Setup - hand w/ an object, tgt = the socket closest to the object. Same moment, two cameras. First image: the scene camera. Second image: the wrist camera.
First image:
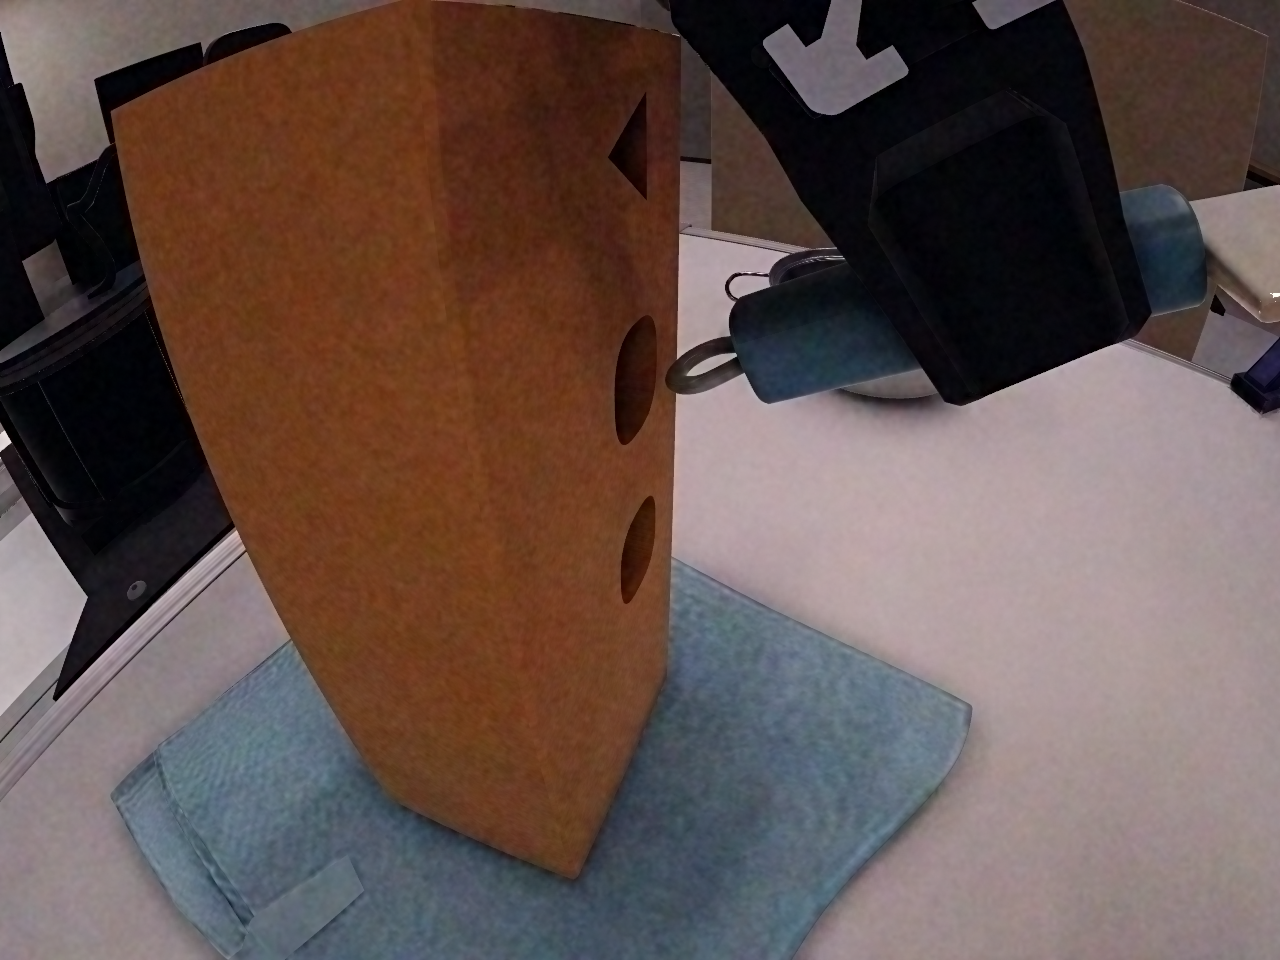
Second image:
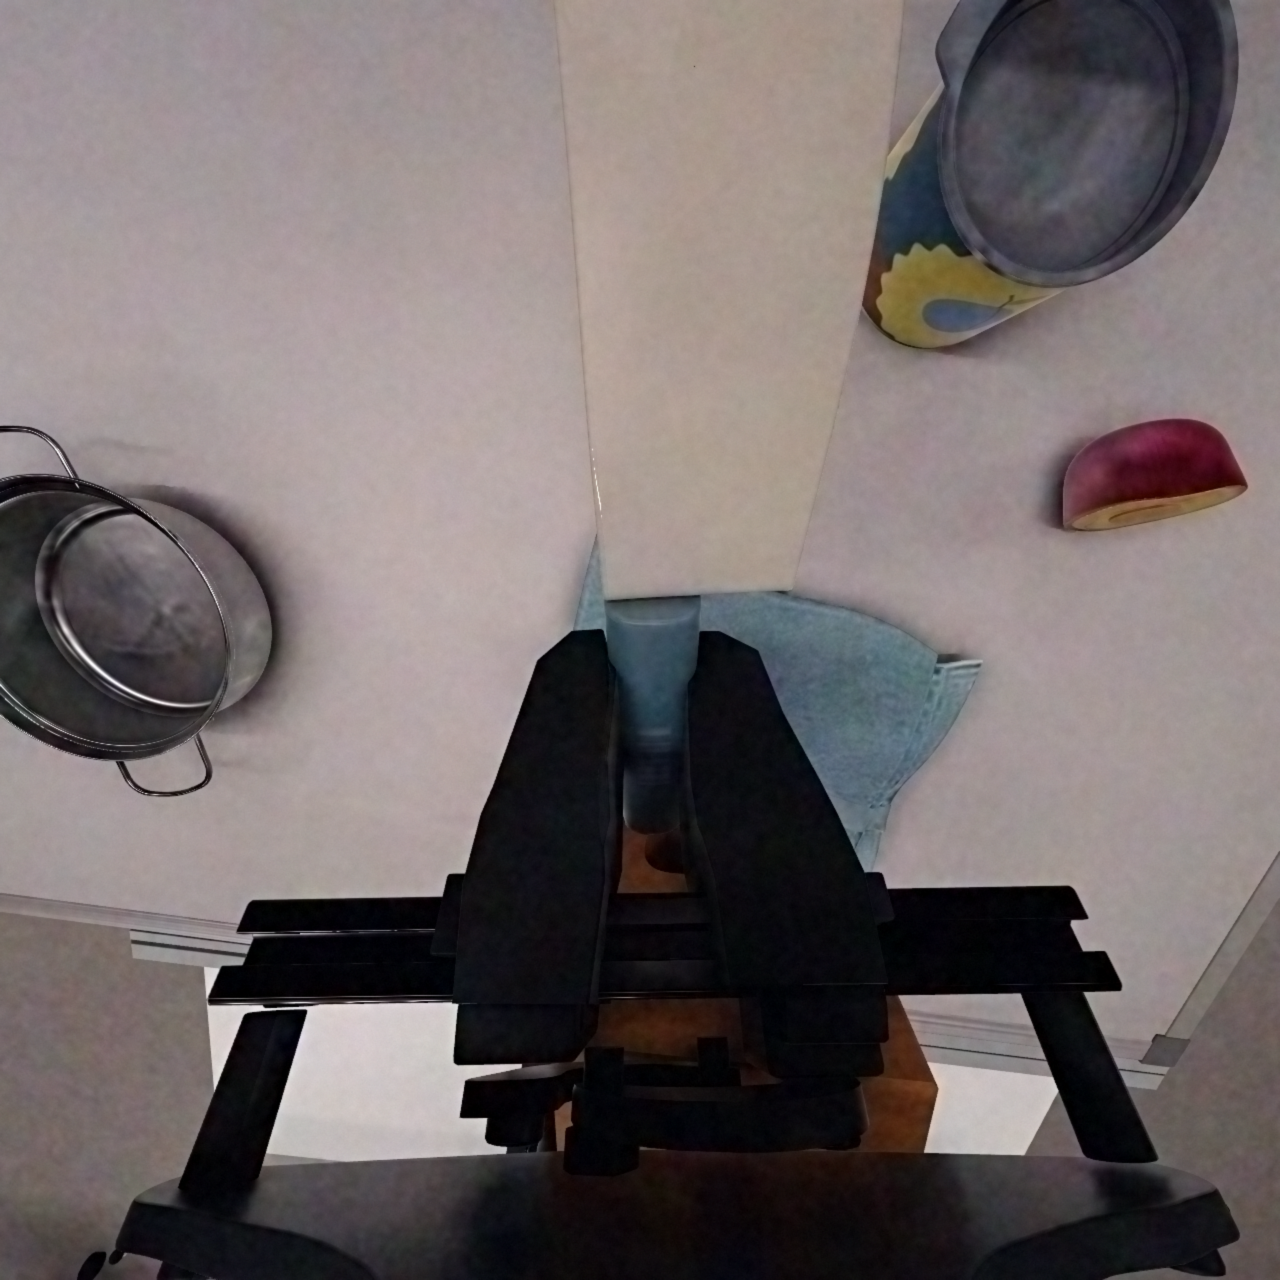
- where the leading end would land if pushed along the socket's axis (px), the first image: (652, 372)
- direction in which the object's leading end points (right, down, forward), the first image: [-0.83, 0.17, 0.52]
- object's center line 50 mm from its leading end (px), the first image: (1035, 280)
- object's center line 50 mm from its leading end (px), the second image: (652, 687)
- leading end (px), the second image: (652, 832)

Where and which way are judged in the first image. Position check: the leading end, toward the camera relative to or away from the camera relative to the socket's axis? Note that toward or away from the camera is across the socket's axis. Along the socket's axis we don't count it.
away

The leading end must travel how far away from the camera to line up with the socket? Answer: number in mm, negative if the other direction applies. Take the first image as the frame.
-6.4

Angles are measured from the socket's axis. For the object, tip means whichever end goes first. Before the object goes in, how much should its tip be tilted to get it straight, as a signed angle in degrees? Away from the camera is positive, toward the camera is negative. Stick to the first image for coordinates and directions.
-14°

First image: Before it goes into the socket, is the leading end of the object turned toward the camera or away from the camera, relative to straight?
away
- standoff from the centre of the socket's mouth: 2.2 mm
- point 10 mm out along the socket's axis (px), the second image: (679, 810)
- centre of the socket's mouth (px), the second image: (678, 847)

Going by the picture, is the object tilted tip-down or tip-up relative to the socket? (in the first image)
tip-down
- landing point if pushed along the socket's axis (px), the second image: (652, 840)
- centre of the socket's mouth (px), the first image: (637, 379)
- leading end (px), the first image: (668, 375)
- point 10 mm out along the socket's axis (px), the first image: (711, 391)

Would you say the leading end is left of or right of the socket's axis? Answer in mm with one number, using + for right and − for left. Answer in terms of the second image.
-6.1

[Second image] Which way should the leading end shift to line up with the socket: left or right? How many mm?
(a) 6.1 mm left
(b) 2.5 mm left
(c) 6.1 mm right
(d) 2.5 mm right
c

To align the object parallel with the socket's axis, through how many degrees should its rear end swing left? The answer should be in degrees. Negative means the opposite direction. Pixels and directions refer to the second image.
0
